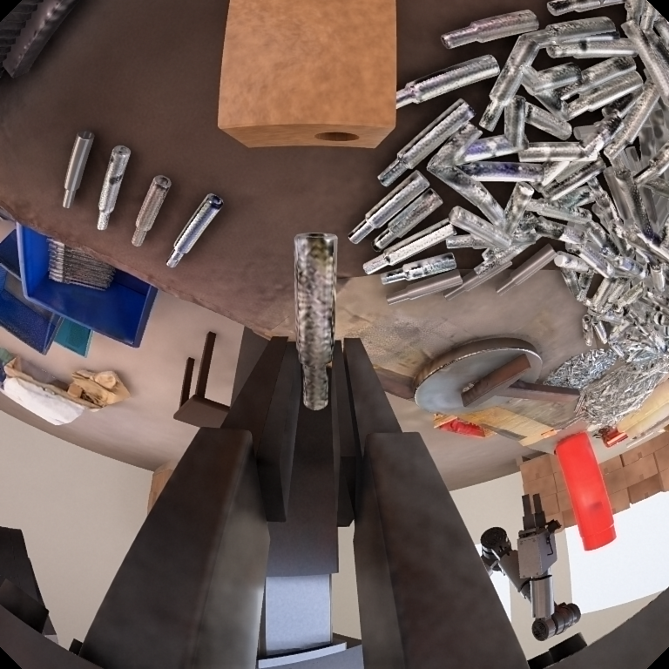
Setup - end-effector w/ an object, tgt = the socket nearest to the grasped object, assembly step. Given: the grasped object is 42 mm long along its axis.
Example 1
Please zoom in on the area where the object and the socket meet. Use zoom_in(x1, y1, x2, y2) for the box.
zoom_in(110, 60, 460, 410)
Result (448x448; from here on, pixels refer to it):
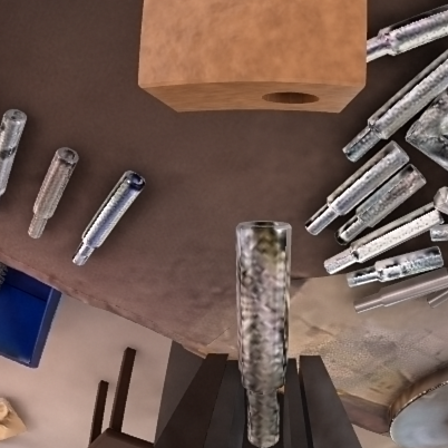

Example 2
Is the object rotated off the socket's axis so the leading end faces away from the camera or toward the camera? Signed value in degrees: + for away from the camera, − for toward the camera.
-1

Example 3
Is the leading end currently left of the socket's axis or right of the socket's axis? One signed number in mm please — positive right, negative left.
-3.8

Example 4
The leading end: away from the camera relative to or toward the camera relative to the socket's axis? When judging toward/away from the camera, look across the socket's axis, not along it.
toward

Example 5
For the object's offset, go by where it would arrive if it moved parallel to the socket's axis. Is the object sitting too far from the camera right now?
No
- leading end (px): [263, 223]
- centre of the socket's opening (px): [290, 98]
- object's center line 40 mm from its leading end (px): [263, 431]
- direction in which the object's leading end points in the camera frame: [0.02, -0.91, -0.42]
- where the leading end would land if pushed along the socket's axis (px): [267, 91]
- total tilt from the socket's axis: 1°
